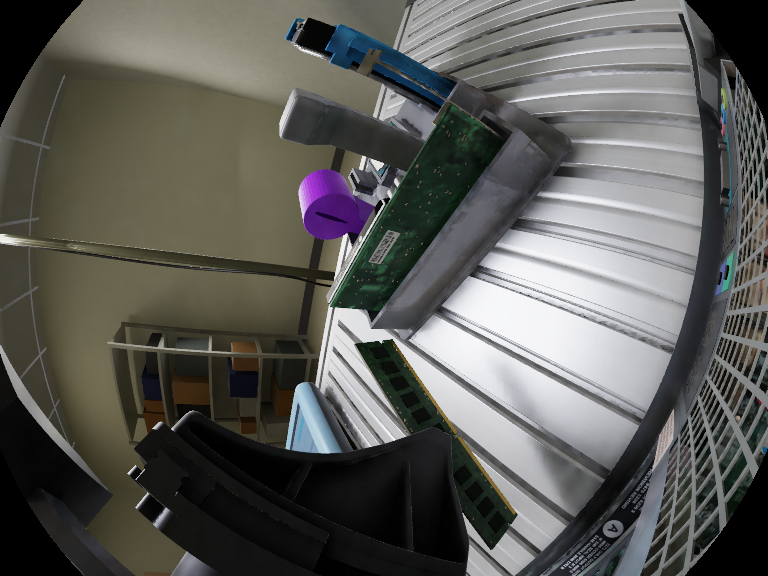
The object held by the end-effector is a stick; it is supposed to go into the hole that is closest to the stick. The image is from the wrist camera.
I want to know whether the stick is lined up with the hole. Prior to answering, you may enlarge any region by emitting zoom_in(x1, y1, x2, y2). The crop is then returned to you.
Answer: zoom_in(180, 140, 560, 520)
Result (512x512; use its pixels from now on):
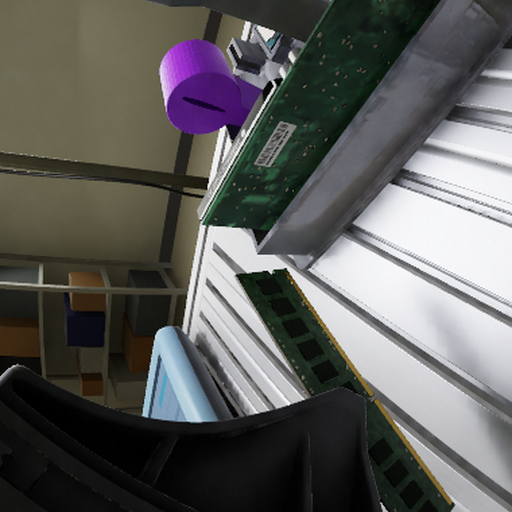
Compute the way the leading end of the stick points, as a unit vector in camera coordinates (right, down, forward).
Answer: [-0.50, -0.68, 0.54]
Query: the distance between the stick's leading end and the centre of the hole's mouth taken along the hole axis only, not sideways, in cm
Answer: 12.73
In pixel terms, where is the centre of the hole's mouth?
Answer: [204, 105]
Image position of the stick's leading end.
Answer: [261, 272]
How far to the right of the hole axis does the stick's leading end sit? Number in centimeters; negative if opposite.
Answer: 0.08
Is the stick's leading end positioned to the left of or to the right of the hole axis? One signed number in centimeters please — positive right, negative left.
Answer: 0.08
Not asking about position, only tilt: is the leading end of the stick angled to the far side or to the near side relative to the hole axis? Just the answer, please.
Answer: Near side
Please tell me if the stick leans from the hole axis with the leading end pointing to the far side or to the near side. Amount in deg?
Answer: 1.8° to the near side
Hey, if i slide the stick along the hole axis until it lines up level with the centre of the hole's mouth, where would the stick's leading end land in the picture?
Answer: [205, 105]
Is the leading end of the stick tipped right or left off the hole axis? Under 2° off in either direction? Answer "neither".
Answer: Left
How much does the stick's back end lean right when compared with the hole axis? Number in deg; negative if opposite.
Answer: 11.9
